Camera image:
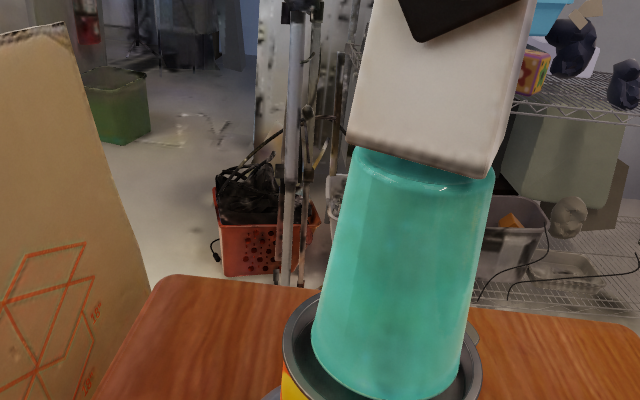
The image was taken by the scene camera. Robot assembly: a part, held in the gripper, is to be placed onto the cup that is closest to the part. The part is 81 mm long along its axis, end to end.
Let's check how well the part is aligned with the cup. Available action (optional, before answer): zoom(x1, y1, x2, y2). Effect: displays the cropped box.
zoom(270, 0, 550, 280)
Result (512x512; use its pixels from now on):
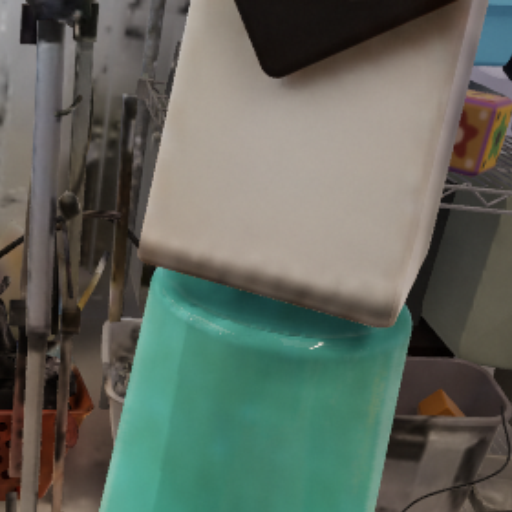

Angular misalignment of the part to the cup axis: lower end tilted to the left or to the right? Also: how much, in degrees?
1° left

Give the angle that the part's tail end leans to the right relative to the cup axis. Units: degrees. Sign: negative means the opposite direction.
1

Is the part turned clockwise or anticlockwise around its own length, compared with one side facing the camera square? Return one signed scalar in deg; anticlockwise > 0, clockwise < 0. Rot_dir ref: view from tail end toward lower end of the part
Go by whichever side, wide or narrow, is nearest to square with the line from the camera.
-11

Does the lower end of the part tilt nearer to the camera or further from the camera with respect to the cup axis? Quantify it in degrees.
1° further

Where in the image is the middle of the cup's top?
(281, 287)

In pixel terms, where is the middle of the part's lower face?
(289, 256)

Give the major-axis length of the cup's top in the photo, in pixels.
262

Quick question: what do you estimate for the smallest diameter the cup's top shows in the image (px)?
92

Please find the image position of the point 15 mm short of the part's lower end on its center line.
(312, 155)

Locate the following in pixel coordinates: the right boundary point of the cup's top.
(414, 312)

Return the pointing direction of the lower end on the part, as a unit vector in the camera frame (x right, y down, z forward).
[-0.11, 0.87, 0.48]

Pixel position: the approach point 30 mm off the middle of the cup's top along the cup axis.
(326, 77)

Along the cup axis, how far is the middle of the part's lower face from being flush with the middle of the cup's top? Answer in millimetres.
4.7 mm

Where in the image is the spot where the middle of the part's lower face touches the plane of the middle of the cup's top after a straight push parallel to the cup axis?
(283, 286)

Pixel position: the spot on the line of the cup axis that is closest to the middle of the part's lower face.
(288, 257)
